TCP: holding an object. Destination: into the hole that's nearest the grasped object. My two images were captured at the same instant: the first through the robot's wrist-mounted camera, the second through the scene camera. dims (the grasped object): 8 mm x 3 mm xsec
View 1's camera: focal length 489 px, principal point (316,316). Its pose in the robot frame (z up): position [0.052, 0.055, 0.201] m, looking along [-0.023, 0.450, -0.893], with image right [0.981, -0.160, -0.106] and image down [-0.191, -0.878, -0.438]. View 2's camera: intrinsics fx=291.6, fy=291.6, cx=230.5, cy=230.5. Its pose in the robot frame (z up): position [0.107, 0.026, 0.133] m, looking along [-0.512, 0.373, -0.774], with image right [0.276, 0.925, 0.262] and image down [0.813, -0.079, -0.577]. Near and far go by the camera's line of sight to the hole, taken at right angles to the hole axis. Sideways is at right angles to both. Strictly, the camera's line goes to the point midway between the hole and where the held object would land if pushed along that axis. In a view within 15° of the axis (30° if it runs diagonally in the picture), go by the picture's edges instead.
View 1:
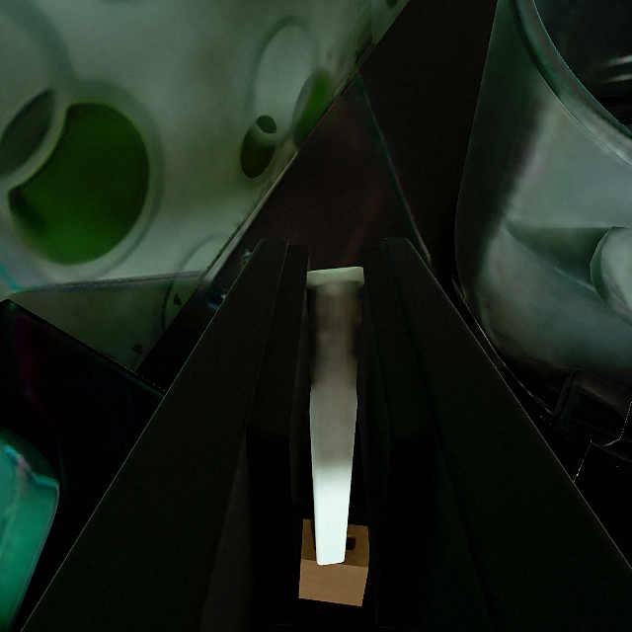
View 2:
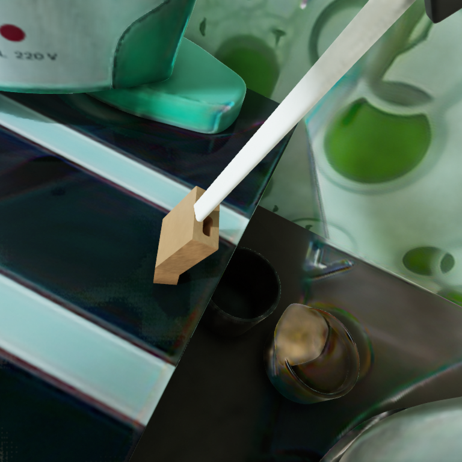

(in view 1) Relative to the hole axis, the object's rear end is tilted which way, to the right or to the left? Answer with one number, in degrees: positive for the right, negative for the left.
-1
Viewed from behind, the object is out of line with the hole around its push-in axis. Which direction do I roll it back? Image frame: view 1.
Clockwise
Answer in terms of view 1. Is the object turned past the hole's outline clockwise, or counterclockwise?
counterclockwise
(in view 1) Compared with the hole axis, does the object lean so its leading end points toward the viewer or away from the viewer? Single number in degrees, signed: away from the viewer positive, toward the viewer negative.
5
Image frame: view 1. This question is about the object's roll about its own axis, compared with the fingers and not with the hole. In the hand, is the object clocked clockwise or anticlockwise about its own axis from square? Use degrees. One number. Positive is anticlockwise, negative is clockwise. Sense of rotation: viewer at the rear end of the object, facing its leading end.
8
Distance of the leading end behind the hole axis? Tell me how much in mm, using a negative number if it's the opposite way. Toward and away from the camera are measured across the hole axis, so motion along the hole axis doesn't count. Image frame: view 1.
-6.1
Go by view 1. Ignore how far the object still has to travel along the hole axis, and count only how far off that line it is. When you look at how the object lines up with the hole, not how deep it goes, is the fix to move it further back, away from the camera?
Yes
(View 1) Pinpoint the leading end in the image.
(330,558)
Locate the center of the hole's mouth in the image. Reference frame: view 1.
(339,541)
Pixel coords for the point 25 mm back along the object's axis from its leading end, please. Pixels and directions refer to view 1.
(331,525)
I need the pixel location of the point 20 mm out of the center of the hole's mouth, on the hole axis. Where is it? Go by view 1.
(342,508)
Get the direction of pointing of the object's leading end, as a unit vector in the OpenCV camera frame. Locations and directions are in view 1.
[0.02, 0.68, 0.73]
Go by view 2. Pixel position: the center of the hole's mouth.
(207,225)
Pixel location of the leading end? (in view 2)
(198,212)
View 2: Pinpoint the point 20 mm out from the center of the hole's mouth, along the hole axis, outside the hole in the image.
(239,200)
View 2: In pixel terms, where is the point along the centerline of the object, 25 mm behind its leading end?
(233,174)
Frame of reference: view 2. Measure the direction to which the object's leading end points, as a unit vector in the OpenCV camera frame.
[-0.54, 0.46, 0.70]
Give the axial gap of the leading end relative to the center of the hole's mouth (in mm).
2.4
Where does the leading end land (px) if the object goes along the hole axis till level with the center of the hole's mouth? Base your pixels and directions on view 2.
(195,215)
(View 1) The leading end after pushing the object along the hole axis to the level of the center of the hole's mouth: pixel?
(330,561)
